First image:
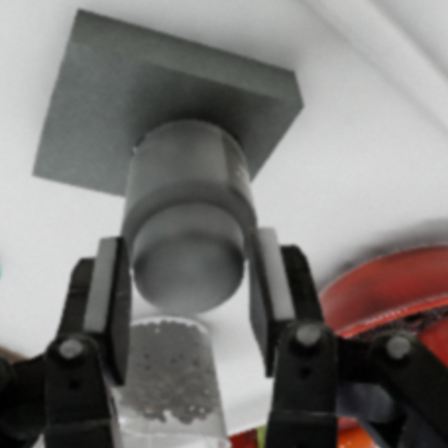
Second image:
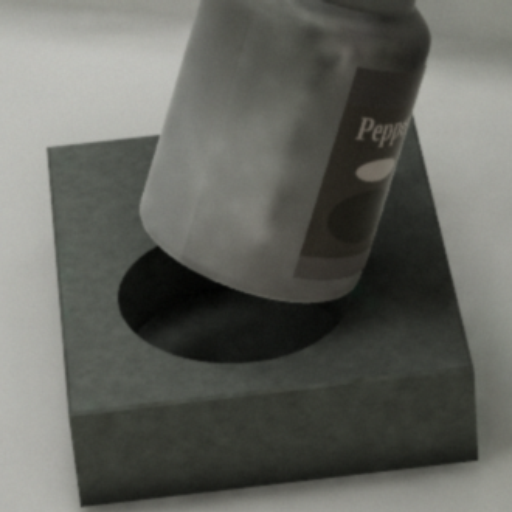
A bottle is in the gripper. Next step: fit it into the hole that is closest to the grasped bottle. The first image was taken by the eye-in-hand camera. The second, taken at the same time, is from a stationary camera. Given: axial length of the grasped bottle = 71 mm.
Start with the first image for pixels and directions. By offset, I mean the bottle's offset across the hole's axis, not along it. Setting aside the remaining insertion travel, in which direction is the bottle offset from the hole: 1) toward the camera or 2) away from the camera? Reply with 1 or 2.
1
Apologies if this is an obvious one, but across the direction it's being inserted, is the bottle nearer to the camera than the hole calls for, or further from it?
nearer
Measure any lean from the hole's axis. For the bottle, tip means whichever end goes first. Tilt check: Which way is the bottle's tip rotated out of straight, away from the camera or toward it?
The tip is rotated 24° away from the camera.
